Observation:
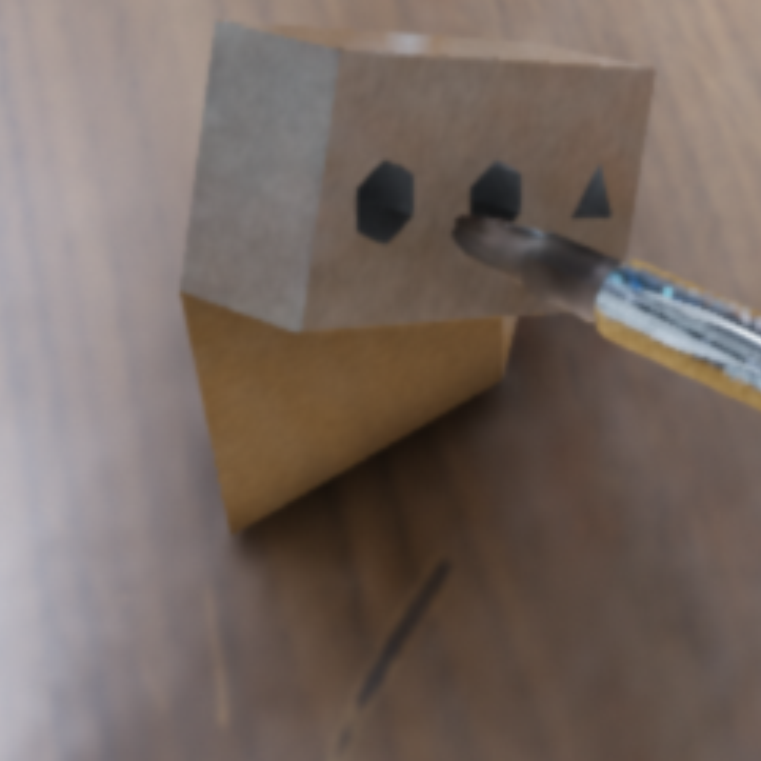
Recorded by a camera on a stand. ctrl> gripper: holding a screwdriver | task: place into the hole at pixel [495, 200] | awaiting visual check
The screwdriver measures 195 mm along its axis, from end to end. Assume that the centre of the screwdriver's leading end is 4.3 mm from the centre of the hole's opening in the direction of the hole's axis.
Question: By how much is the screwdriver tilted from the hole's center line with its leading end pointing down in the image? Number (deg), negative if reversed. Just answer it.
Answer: -5

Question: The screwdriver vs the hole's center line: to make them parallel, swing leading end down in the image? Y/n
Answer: yes

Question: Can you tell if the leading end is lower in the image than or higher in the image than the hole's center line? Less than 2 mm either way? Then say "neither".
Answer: lower

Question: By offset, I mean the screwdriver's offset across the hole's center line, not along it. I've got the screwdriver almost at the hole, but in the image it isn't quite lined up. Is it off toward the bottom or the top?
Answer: bottom

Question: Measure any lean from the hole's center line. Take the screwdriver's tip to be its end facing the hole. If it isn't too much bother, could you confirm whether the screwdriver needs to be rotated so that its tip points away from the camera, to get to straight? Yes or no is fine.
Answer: No

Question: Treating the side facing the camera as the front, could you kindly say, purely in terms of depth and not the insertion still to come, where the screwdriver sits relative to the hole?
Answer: In front of it

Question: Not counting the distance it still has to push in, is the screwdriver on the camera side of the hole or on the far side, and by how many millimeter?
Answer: On the camera side, 9 mm.

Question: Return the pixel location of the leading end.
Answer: (459,226)

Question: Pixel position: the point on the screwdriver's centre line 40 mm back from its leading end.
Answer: (740,350)

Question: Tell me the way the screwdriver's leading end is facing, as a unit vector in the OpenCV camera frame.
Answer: [-0.70, -0.28, 0.65]

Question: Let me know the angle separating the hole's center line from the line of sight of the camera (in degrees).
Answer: 49°

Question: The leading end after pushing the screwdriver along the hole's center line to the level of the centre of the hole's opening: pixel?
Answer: (430,217)

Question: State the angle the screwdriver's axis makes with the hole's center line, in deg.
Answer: 6°
